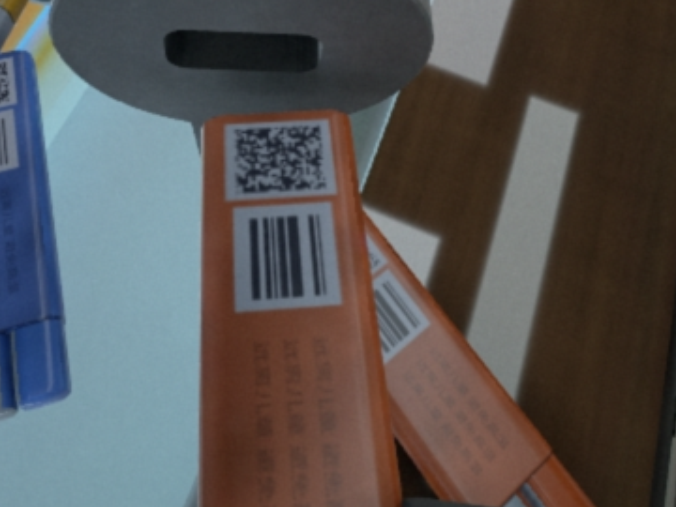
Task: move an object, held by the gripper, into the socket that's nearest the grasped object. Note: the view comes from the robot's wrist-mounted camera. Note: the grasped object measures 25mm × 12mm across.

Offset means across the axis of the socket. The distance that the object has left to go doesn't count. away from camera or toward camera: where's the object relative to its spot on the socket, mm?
away from camera, 8.5 mm
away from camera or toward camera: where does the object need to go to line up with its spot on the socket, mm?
toward camera, 8.5 mm
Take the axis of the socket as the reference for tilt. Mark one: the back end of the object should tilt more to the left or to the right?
left
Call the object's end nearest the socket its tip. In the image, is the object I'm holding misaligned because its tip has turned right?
No
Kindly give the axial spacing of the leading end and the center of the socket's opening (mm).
10.2 mm
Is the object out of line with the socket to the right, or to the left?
right
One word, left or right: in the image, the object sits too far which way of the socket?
right
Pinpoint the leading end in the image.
(276, 130)
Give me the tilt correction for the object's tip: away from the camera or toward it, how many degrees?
Toward the camera, 8°
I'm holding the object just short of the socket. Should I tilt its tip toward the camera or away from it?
Toward the camera.
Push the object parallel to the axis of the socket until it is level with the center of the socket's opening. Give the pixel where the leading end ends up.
(277, 76)
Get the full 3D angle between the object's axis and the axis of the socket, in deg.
9 degrees
